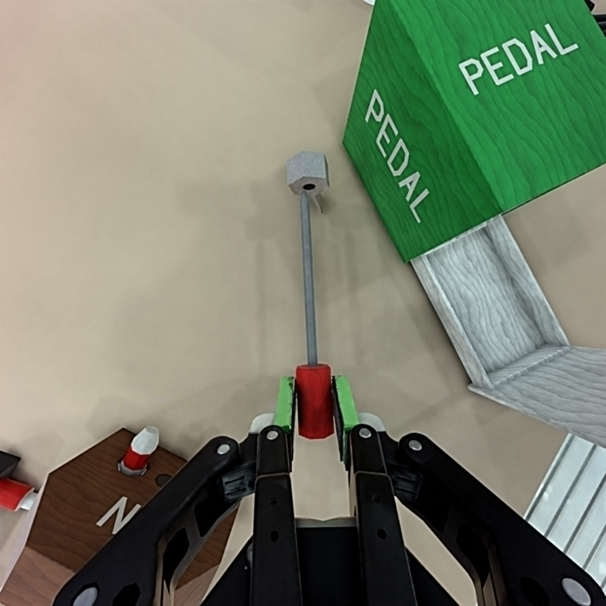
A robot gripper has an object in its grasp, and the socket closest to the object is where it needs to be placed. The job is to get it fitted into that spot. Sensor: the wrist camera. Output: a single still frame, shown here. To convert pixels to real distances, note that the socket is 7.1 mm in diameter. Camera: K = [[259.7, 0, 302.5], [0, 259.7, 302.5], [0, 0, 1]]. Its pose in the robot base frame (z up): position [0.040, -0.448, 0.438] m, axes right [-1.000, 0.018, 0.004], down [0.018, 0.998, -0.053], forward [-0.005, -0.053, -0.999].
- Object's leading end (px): (303, 191)
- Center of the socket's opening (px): (309, 186)
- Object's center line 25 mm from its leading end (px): (305, 230)
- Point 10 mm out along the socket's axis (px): (310, 202)
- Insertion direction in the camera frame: [-0.06, -1.00, 0.05]
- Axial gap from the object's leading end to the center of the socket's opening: 3.3 mm
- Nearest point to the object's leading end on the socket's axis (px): (309, 192)
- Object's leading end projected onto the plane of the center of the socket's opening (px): (303, 185)
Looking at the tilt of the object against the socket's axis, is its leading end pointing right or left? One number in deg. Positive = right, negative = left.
0.7
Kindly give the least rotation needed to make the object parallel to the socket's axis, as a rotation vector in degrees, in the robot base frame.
[-2, 0, 1]
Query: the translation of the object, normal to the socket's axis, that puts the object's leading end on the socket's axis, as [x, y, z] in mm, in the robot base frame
[-3.4, -0.2, -1.8]
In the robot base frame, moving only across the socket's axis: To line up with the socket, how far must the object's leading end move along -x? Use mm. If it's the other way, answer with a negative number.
3.4
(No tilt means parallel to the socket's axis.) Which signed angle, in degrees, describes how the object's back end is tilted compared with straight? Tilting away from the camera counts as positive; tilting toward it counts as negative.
-1.6°
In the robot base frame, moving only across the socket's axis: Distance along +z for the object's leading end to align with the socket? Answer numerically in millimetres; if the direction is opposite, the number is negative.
-1.8
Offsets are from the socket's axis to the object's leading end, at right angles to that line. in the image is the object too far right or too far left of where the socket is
too far left
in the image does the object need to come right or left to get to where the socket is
right
